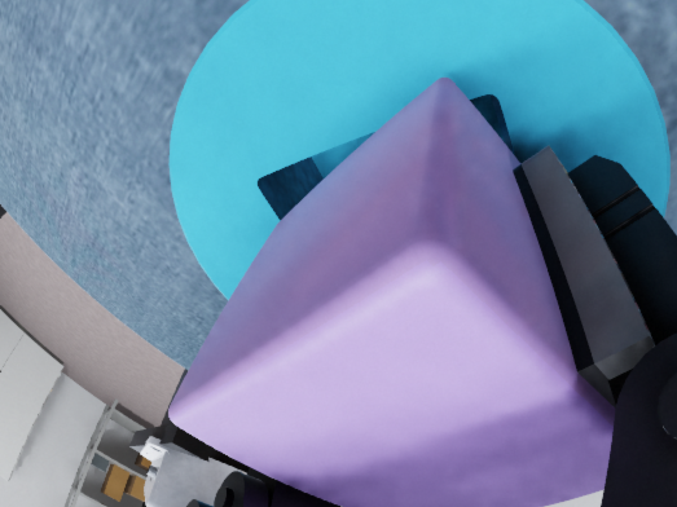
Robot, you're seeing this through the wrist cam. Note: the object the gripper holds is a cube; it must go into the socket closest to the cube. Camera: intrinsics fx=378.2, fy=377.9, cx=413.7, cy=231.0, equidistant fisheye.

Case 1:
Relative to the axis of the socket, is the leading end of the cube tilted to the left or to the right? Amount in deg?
right, 2°

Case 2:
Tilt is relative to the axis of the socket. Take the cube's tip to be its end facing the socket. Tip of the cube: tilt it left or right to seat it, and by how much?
Left by 2°

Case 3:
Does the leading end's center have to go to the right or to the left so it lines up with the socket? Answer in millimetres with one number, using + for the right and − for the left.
-4.6

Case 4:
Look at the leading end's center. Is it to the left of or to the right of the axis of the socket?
right

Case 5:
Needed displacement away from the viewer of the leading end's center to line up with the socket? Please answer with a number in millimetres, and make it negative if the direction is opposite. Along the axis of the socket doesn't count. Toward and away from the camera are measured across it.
4.7

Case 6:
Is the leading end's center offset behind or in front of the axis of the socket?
in front

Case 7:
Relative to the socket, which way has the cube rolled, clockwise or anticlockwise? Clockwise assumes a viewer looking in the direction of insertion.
anticlockwise

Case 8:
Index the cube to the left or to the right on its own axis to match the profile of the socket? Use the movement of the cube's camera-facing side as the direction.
right

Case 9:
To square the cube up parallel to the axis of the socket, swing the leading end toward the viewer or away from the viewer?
toward

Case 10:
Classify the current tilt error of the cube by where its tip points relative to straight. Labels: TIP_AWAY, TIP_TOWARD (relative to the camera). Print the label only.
TIP_AWAY

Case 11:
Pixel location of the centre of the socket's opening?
(413, 243)

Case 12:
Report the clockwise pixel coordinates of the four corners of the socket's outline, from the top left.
(253, 180), (496, 91), (546, 294), (363, 335)

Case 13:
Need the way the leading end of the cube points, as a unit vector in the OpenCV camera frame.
[0.09, -0.56, 0.82]

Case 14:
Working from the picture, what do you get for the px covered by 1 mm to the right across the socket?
4.3

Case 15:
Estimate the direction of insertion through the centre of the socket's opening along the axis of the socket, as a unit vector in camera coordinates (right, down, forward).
[0.05, -0.61, 0.79]

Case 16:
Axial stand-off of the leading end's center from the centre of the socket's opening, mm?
4.4 mm

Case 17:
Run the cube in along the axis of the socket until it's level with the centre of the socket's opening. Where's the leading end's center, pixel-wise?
(434, 228)

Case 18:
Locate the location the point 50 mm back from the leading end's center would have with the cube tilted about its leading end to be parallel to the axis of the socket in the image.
(429, 479)

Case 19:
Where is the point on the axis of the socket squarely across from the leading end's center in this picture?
(412, 256)
